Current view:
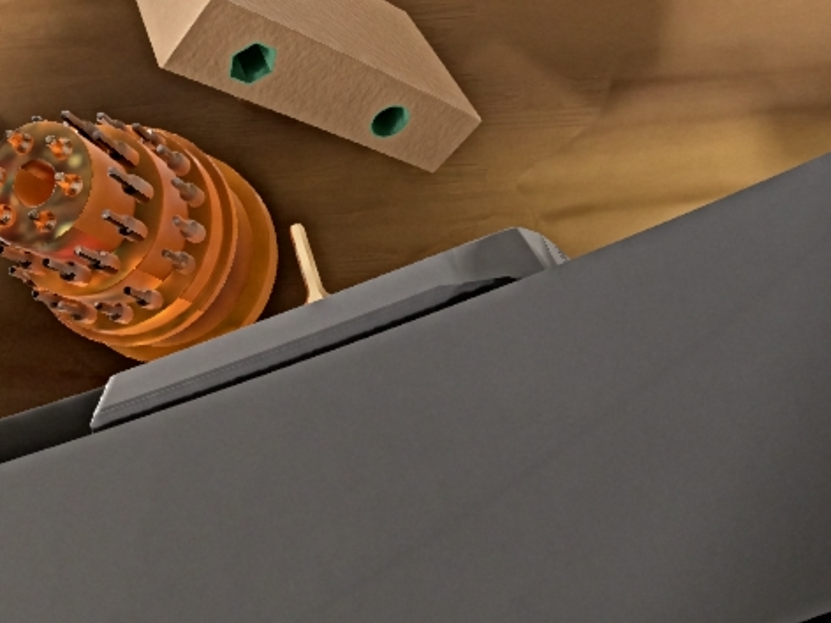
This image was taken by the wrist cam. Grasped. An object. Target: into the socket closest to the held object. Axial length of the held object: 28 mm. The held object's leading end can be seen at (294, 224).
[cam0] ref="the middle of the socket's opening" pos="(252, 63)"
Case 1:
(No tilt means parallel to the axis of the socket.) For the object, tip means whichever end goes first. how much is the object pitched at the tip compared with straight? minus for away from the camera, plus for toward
+20°
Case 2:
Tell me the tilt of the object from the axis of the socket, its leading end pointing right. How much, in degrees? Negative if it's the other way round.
7
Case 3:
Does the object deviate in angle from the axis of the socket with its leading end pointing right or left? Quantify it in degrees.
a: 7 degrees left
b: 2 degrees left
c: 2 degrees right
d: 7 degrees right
d
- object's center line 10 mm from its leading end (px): (316, 294)
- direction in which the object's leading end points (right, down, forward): [-0.28, -0.91, 0.31]
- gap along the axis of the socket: 33.1 mm
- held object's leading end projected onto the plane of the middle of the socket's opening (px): (228, 72)
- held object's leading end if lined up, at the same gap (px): (322, 213)
